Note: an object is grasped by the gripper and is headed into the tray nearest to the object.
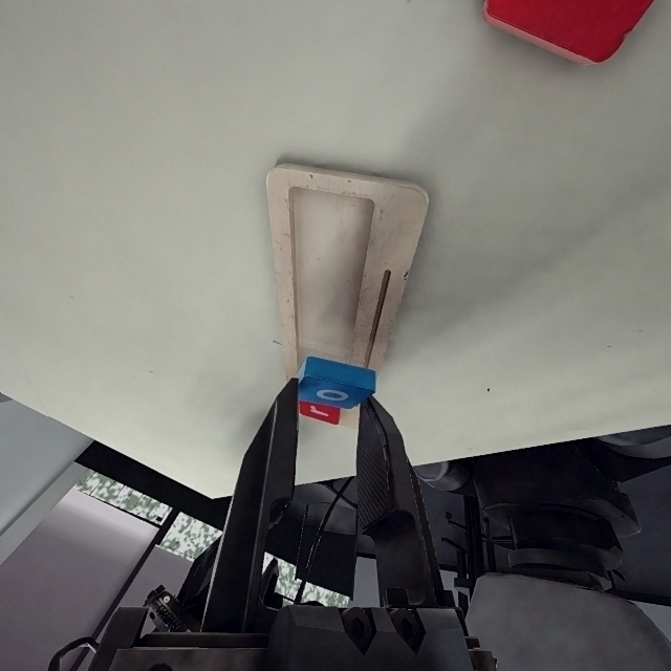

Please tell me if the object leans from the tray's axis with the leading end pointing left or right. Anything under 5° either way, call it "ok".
Left

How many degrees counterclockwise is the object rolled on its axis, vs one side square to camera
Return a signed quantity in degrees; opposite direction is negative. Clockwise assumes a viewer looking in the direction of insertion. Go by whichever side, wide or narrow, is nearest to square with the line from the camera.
-16

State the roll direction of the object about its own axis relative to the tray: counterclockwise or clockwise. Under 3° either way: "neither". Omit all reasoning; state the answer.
Clockwise

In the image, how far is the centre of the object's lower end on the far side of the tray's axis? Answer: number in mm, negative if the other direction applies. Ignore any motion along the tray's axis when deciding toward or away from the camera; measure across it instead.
2.0

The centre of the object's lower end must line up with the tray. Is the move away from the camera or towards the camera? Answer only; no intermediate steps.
Towards

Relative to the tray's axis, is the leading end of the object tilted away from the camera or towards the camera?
Towards

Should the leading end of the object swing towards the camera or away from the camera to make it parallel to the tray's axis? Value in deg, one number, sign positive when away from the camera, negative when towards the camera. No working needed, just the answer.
12

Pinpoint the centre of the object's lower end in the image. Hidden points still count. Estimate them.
(332, 376)

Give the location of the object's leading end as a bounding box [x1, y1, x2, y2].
[293, 354, 378, 392]

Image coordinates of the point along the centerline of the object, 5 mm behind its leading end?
(331, 386)

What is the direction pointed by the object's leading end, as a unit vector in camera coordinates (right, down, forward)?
[0.09, -0.85, 0.52]

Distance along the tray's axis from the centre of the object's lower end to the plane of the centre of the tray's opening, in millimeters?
28.0 mm

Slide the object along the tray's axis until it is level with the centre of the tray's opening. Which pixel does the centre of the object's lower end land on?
(347, 337)

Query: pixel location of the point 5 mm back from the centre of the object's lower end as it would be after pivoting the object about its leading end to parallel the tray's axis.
(329, 384)
